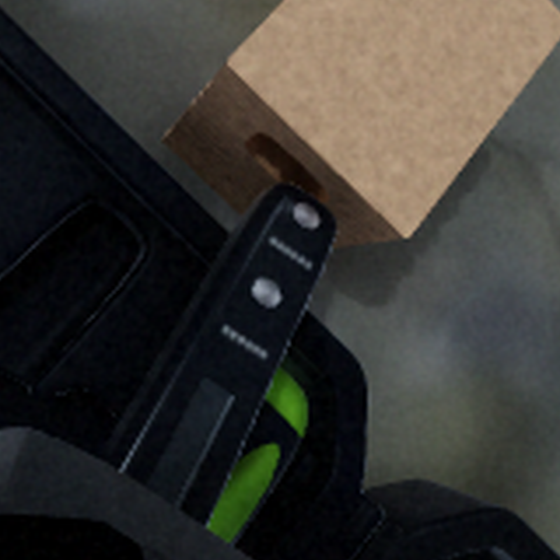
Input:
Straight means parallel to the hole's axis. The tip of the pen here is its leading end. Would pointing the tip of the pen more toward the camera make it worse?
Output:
No
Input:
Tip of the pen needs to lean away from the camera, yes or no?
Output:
No
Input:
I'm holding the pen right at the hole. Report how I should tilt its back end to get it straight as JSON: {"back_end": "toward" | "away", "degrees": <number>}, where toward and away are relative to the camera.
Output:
{"back_end": "away", "degrees": 5}
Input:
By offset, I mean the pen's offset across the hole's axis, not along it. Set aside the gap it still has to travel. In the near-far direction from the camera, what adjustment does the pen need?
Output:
Move it farther from the camera.
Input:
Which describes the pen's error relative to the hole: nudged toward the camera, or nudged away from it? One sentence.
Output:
It's nudged toward the camera.
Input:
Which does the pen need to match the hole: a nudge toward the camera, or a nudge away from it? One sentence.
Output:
It needs a nudge away from the camera.
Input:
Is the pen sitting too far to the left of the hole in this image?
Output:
No
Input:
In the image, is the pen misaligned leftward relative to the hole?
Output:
No
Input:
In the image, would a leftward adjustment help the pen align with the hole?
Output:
Yes
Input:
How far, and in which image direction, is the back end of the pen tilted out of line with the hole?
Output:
11° to the right
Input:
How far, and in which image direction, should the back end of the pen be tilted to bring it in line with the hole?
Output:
11° to the left
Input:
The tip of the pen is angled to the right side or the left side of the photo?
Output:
It is angled to the left side.
